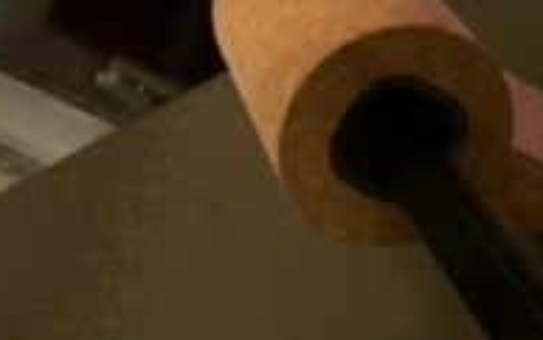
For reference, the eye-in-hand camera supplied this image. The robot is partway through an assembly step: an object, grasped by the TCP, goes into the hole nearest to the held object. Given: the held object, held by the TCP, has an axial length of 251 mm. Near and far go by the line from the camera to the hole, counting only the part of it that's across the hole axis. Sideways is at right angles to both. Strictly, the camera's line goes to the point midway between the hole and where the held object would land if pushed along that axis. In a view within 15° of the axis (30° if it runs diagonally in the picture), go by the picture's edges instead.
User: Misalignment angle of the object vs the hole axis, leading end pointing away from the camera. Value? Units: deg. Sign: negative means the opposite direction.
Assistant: -2

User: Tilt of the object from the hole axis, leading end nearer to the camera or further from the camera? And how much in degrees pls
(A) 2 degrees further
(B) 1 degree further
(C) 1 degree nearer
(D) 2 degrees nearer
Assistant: D

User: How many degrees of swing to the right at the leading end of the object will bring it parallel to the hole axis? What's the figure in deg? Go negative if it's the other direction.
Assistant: 2

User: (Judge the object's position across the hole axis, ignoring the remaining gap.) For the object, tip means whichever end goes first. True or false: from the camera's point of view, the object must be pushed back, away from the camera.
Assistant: False

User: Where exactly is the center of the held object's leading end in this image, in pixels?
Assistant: (421, 177)

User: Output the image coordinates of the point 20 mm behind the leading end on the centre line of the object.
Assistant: (487, 268)

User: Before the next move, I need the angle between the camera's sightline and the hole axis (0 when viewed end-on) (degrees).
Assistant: 31

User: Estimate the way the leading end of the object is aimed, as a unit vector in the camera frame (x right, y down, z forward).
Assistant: [-0.36, -0.51, 0.78]

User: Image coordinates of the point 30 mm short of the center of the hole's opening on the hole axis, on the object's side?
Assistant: (487, 275)

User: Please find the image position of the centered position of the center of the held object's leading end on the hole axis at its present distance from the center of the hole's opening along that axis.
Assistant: (407, 154)

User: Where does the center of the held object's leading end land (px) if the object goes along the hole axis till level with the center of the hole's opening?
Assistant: (413, 163)

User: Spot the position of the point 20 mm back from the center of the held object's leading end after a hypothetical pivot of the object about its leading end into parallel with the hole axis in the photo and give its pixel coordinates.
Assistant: (479, 266)

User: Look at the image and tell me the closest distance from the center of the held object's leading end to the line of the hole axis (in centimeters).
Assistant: 0.4
